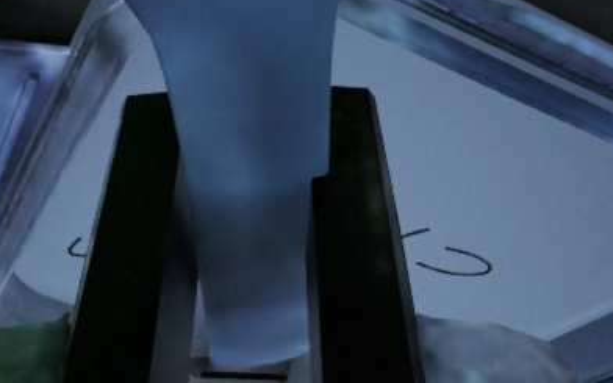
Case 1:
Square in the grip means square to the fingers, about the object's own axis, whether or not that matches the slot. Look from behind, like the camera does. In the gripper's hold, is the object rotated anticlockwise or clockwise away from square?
It's rotated anticlockwise by 10 degrees.

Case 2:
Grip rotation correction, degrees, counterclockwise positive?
-10°

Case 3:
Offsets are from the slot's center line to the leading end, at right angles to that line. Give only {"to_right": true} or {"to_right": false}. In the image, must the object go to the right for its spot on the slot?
{"to_right": false}

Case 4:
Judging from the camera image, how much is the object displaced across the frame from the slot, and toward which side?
4.7 mm toward the right

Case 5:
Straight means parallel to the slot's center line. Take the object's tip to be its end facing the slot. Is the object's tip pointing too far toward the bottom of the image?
Yes

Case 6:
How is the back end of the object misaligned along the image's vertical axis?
Tilted up

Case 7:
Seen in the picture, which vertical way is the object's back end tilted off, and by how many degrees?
Up, 5°

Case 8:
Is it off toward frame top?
Yes

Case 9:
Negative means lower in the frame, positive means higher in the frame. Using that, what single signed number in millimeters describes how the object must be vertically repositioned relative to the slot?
-0.8 mm

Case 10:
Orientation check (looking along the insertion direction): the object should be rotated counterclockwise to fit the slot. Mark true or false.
False

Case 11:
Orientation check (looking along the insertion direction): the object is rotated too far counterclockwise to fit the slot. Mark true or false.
True

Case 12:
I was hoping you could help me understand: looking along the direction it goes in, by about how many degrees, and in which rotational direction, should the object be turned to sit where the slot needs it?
12° clockwise
